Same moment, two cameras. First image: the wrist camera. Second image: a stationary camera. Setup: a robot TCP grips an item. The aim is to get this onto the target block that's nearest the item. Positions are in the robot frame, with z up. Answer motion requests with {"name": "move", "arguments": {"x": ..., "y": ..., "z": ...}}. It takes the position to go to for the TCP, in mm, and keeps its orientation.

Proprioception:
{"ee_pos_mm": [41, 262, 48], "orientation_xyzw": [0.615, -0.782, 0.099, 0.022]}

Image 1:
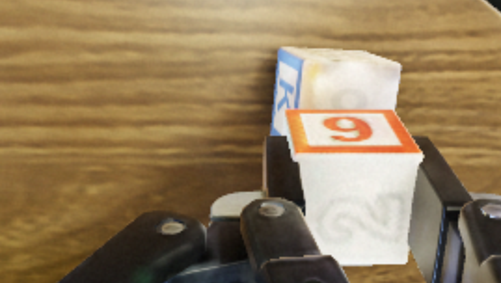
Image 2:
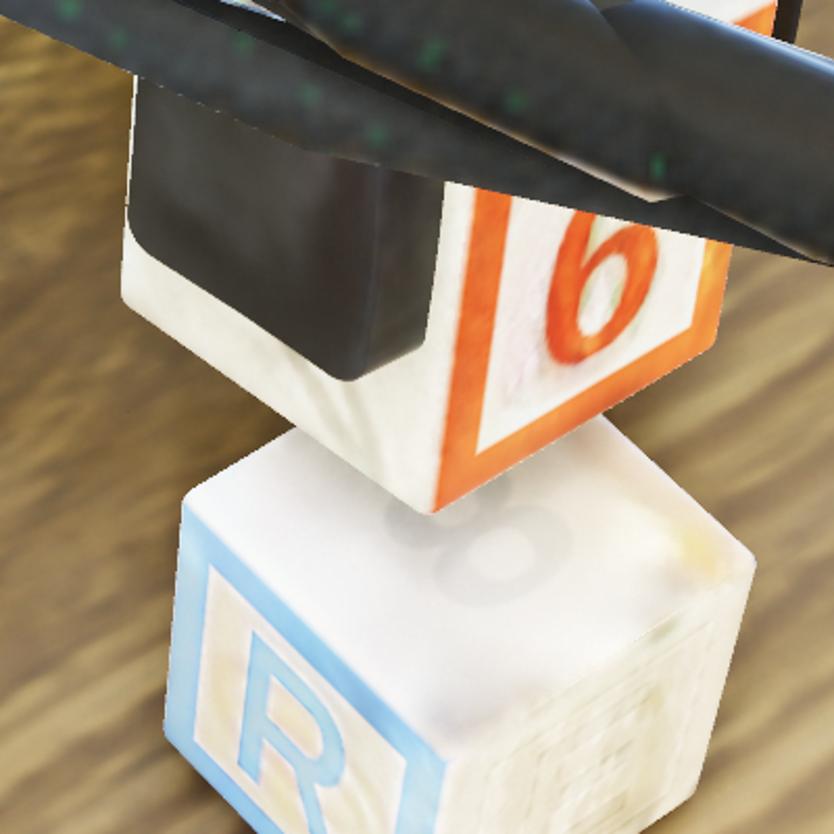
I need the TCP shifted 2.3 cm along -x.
{"name": "move", "arguments": {"x": 18, "y": 262, "z": 48}}
